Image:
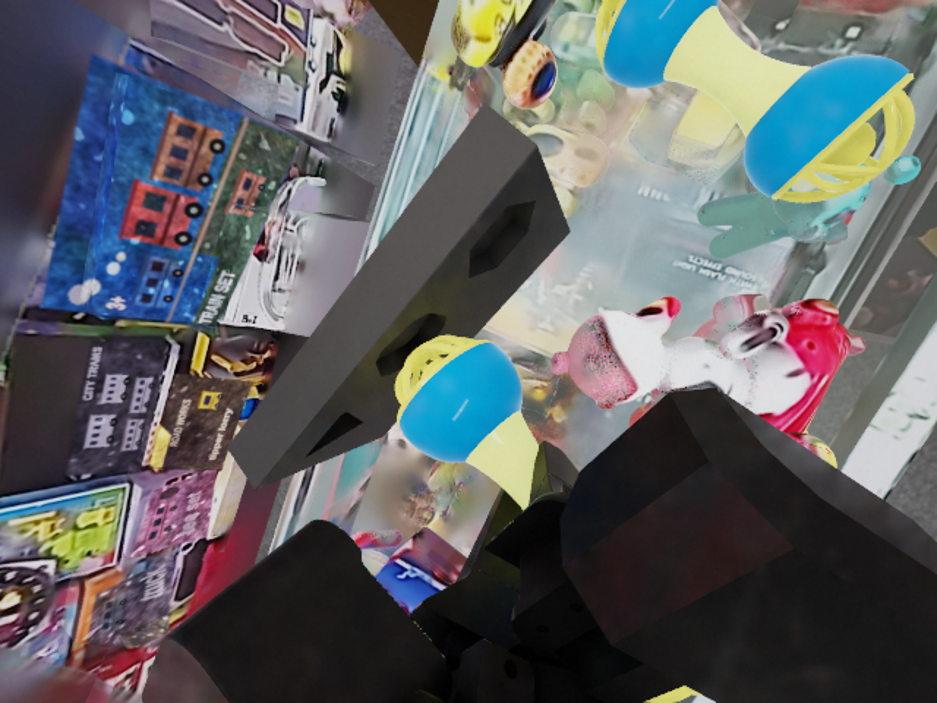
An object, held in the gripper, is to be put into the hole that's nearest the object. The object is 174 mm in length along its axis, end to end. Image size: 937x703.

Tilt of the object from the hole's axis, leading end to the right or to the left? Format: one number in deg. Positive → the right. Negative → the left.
0
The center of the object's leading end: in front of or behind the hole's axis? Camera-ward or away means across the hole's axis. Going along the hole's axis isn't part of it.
In front
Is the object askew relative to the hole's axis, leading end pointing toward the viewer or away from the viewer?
Away
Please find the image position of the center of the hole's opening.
(411, 344)
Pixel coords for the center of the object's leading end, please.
(419, 353)
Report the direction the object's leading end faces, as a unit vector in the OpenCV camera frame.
[-0.65, -0.68, 0.33]
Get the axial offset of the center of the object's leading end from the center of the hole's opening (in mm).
11.6 mm
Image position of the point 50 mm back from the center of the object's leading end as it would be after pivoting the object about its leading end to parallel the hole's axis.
(483, 425)
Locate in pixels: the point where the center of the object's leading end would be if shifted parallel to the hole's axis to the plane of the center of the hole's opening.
(405, 337)
